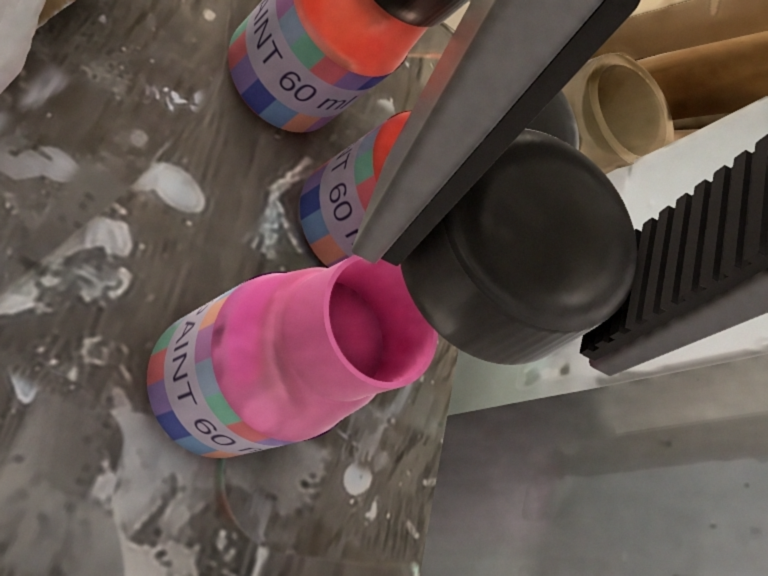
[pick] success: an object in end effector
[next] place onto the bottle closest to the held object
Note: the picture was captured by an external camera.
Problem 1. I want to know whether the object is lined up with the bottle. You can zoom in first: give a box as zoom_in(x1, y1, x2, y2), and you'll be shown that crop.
zoom_in(260, 110, 670, 520)
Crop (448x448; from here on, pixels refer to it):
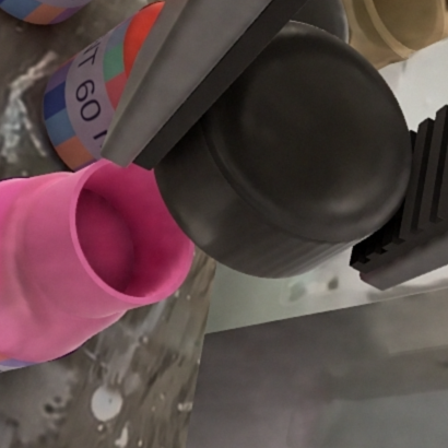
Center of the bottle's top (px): (134, 228)
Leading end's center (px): (255, 170)
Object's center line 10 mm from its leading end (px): (287, 144)
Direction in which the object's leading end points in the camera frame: [-0.36, 0.37, 0.86]

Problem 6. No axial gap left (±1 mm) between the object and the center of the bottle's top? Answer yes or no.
No
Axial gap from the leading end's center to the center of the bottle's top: 31.6 mm
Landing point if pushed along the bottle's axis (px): (138, 217)
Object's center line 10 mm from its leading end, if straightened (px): (300, 152)

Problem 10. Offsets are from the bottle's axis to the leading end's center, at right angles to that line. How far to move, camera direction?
1.7 mm toward the camera.

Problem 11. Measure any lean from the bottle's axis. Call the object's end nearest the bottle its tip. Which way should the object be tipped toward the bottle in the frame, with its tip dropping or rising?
rising

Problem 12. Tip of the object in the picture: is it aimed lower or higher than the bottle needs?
lower

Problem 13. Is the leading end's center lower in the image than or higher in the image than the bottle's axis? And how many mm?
Higher, 1.5 mm

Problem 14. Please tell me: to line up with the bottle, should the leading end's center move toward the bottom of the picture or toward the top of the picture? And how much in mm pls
Down, 1.5 mm

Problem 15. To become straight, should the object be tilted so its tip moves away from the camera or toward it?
It should be tilted so its tip moves toward the camera.
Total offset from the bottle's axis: 2.3 mm
